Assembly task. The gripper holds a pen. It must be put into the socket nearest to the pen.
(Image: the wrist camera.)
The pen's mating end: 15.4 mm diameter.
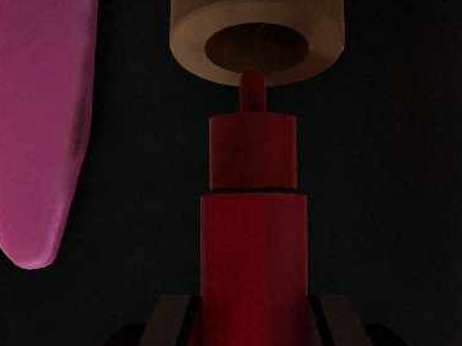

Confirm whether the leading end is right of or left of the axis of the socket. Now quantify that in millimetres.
0.7 mm left

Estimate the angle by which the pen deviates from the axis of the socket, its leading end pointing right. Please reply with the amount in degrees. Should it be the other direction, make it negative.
-1

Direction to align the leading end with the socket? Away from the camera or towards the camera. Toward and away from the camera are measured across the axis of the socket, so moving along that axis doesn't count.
towards

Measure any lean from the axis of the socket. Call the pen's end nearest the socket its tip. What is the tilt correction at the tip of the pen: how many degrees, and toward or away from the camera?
12° away from the camera

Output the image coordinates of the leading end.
(252, 69)

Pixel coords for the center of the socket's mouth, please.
(256, 50)

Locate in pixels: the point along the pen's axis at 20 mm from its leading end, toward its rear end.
(253, 182)

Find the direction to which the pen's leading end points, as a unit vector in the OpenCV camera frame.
[-0.01, -1.00, 0.02]

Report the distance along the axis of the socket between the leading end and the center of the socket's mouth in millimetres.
2.8 mm

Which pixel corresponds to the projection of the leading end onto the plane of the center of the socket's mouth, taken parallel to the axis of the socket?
(252, 54)

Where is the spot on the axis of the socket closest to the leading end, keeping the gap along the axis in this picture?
(256, 65)
